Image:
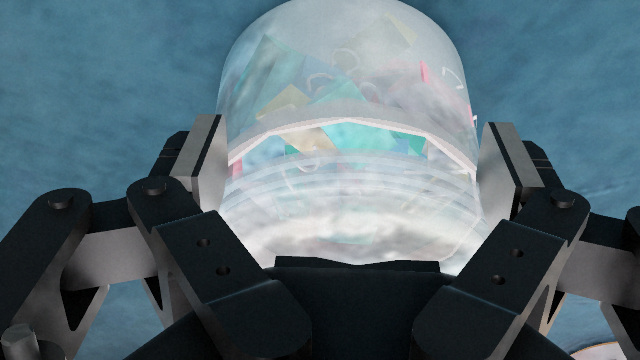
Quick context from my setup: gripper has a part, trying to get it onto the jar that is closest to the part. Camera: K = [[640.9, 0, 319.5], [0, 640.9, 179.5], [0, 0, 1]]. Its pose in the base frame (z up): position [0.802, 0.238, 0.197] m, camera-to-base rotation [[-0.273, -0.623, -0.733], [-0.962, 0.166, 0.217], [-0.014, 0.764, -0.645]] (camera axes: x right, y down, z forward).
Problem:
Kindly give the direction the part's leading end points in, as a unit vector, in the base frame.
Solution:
[0.05, -0.03, -1.00]
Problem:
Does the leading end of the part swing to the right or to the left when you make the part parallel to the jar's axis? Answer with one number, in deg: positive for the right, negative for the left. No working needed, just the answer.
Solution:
-0.8
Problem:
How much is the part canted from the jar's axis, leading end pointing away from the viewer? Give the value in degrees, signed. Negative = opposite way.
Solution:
-3.4
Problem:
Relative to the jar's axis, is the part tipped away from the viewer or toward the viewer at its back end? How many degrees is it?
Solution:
Away, 3.4 deg
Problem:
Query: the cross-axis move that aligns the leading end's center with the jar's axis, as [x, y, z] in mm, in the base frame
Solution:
[0.0, 1.5, 0.0]
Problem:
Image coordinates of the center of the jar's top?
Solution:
(343, 216)
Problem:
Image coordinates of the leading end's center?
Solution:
(348, 246)
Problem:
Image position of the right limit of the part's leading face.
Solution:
(504, 246)
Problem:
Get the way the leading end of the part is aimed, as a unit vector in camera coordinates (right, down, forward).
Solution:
[0.03, -0.80, 0.60]
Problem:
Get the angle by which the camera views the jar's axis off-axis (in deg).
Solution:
53.1 deg
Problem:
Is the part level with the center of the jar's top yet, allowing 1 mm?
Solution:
No
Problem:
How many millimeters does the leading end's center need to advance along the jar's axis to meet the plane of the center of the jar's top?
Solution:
13 mm
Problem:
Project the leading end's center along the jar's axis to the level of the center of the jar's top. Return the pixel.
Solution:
(347, 216)
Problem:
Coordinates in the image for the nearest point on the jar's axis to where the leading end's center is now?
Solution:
(344, 247)
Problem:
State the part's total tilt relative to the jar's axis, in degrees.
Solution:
3.5 deg
